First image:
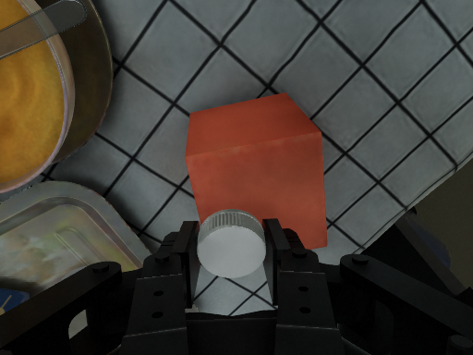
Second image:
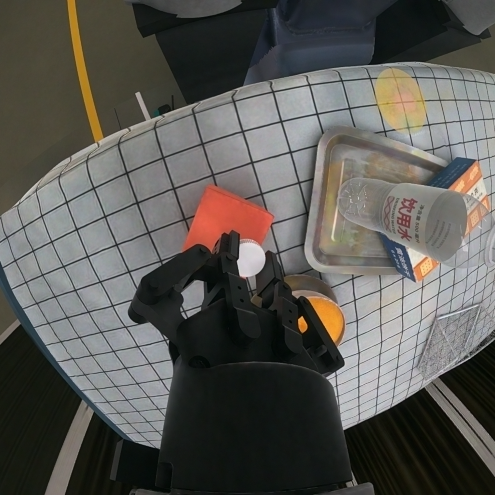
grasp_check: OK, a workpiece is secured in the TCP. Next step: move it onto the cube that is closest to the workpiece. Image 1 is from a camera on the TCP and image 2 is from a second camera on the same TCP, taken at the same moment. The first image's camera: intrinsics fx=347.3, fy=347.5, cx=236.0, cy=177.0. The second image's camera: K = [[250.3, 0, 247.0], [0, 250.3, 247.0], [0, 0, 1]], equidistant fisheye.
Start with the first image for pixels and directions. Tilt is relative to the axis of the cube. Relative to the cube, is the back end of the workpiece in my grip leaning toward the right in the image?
No
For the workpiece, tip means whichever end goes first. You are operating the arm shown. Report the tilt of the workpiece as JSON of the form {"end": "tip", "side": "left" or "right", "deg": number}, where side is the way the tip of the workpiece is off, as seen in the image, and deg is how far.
{"end": "tip", "side": "right", "deg": 3}
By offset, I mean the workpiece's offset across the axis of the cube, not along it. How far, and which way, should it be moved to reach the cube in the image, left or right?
17.6 mm right
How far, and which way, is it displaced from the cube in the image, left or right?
17.6 mm left
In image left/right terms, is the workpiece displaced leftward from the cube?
Yes
